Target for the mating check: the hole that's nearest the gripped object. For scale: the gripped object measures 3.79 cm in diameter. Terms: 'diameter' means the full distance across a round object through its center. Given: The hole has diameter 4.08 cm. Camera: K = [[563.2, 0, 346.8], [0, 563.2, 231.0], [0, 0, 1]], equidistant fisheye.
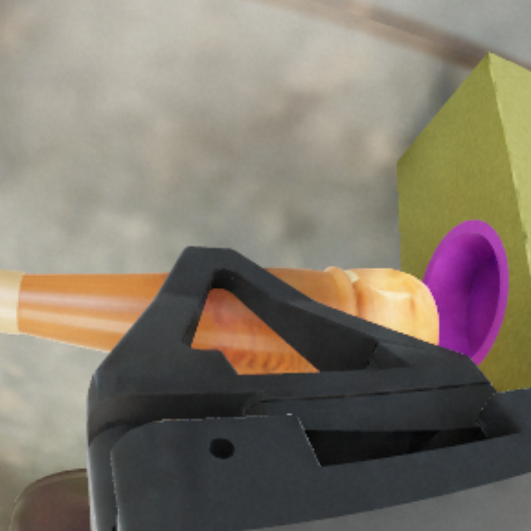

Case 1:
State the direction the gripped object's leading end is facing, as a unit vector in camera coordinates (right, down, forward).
[0.92, 0.11, 0.37]

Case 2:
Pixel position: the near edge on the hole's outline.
x=498, y=303

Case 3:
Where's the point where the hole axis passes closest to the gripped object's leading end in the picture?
x=437, y=294

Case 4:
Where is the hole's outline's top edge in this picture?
x=469, y=231

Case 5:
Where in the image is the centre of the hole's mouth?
x=457, y=298

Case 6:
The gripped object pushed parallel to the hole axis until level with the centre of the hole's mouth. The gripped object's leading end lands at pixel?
x=435, y=336

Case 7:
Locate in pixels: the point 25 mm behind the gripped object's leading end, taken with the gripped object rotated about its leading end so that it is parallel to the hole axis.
x=339, y=319

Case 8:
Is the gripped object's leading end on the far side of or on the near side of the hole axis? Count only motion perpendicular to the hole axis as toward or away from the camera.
far side

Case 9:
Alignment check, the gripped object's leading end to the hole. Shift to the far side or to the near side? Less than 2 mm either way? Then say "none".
near side

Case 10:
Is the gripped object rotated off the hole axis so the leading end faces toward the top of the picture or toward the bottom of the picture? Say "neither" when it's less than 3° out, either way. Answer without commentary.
up

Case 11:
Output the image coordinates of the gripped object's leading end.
x=415, y=333

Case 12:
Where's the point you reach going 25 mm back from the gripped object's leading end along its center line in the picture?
x=338, y=329

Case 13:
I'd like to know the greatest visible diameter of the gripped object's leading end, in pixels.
105 px

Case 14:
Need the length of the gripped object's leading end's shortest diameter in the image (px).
52 px
